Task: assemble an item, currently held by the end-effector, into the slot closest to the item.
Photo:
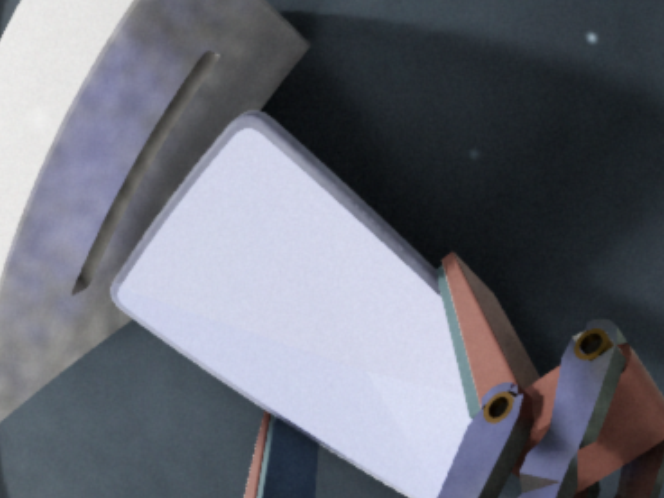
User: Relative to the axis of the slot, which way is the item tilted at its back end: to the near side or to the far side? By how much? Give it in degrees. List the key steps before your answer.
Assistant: If it were straight, the item would be seen about 71° from end-on
It's seen about 87° from end-on
Its back end leans 87 - 71 = 16° to the far side, so its leading end points to the near side
Answer: far side, 16 degrees

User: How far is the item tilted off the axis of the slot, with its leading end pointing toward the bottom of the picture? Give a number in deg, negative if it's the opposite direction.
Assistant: -1

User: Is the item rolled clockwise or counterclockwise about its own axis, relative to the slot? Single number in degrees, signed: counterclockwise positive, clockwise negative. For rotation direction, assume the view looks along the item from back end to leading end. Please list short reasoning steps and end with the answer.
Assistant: Across its leading end, its midline runs from [110, 286] to [244, 108]
Matched to the slot, that would run from [105, 293] to [247, 106]
So it's rolled about 7° counterclockwise
Answer: 7

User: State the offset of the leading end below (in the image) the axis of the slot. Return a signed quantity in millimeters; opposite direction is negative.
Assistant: 0.0

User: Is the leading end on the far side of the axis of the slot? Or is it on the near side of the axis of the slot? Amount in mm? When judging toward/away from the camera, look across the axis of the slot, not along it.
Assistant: far side, 11.5 mm

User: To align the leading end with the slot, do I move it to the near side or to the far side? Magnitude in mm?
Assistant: near side, 11.5 mm
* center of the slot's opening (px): [133, 179]
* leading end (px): [166, 204]
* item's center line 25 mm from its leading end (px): [235, 260]
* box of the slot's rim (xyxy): [69, 49, 221, 297]
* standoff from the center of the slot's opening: 7.6 mm
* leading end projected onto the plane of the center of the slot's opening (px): [146, 189]
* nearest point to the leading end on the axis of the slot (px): [154, 196]
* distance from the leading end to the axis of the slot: 11.5 mm
